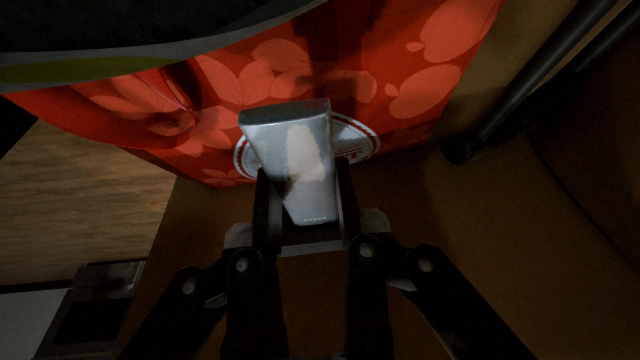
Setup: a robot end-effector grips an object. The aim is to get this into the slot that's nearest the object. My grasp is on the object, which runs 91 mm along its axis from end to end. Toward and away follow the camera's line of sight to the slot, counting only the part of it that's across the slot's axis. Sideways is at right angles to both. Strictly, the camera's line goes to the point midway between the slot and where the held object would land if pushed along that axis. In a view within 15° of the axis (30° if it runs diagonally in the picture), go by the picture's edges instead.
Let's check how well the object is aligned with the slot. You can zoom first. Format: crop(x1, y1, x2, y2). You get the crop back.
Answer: crop(210, 80, 390, 260)
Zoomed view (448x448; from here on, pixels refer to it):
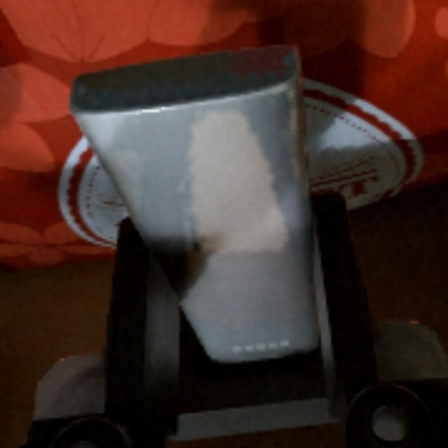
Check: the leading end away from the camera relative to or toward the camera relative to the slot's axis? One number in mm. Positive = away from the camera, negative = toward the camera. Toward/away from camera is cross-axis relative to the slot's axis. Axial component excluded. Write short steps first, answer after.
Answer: Leading end at [263, 342], slot at [248, 356]
Gap along the axis ≈ 1.7 mm
Pushed straight in, it lands at [264, 345]
Its miss has a component of 4.7 px away from the camera
Scale that way ≈ 3.37 px/mm
Offset = 4.7 / 3.37 = 1.4 mm
Final answer: 1.4
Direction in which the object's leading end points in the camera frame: [0.10, 0.53, 0.84]
